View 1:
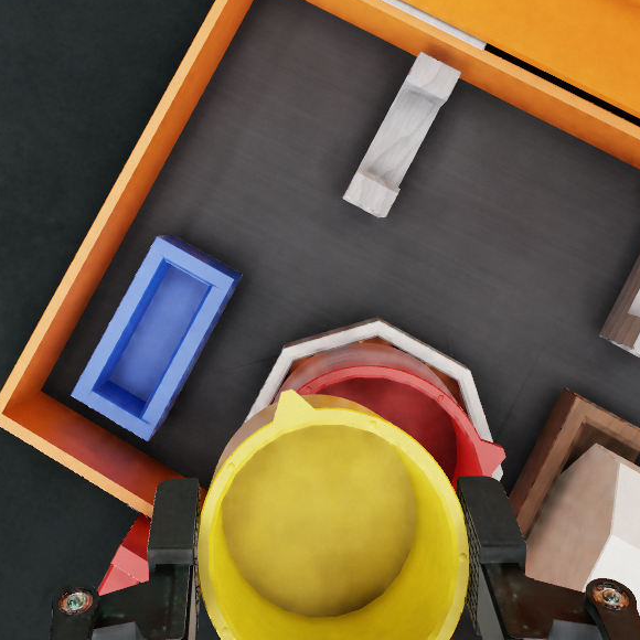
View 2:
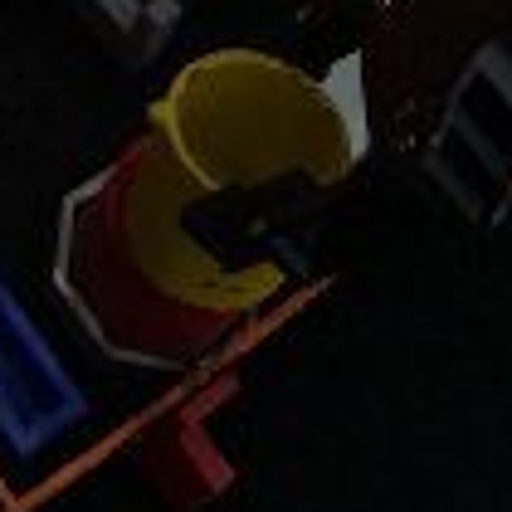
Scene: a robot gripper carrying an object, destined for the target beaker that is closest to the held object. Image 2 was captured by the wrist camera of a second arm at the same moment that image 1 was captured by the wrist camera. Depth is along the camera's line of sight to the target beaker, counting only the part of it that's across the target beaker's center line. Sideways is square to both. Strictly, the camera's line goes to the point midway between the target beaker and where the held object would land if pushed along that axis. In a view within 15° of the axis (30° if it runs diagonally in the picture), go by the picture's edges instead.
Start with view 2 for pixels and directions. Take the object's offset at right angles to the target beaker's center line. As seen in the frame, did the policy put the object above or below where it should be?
Below

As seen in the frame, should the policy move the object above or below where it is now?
Above

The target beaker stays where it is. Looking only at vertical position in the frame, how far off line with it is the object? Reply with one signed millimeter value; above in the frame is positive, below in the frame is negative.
-4.2 mm

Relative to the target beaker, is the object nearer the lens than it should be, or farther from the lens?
Nearer

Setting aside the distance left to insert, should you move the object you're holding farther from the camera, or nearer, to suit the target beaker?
Farther

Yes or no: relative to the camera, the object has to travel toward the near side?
No

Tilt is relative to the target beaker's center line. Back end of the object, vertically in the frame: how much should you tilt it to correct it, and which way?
8°, down

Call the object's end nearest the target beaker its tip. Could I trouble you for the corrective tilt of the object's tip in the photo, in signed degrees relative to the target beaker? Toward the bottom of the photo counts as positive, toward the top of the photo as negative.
-8°

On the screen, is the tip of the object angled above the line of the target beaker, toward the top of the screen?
No
